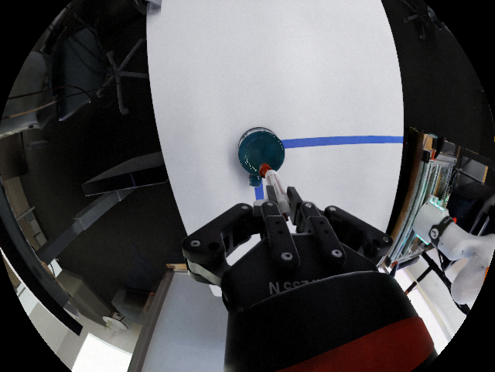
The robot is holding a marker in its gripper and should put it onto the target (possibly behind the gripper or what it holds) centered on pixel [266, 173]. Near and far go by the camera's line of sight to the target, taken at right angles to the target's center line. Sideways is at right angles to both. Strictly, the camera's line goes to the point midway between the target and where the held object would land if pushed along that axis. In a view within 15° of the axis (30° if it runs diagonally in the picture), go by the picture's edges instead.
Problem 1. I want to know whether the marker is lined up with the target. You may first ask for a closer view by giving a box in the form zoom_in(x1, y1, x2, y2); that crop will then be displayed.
zoom_in(240, 130, 340, 230)
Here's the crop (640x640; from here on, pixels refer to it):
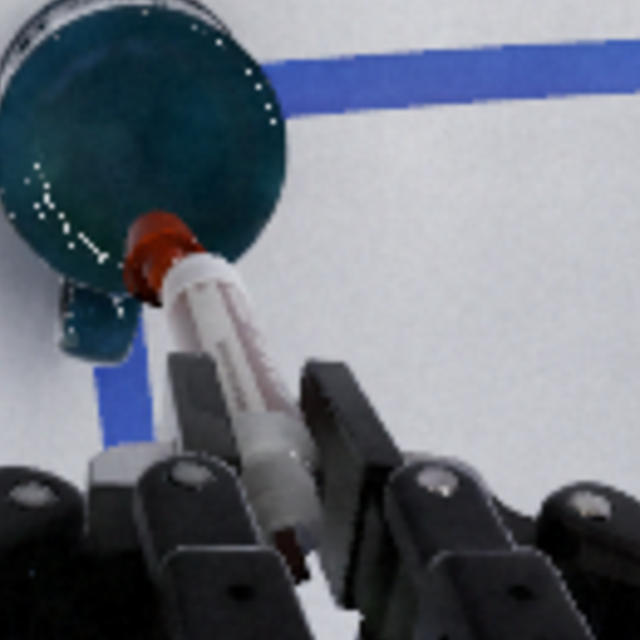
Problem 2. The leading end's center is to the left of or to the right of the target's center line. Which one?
Right
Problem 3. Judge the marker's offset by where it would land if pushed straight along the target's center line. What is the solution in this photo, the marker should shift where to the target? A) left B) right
A
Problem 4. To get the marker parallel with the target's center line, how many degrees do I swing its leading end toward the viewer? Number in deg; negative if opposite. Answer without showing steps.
+1
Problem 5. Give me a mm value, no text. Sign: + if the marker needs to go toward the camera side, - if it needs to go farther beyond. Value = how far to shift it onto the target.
5.0
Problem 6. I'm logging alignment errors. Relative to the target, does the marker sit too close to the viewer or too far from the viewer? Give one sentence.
It sits too far from the viewer.
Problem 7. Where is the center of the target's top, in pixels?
[169, 278]
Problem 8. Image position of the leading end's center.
[201, 293]
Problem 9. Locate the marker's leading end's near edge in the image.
[189, 255]
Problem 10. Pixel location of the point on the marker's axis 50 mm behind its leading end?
[233, 382]
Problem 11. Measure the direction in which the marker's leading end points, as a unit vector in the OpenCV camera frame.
[0.02, -0.36, 0.93]
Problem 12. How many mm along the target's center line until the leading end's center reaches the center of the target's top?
Unclear from this far: about 0 to 12 mm. A closer look would settle it.
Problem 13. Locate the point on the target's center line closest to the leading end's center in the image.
[170, 280]
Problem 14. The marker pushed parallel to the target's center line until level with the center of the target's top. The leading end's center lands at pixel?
[200, 290]
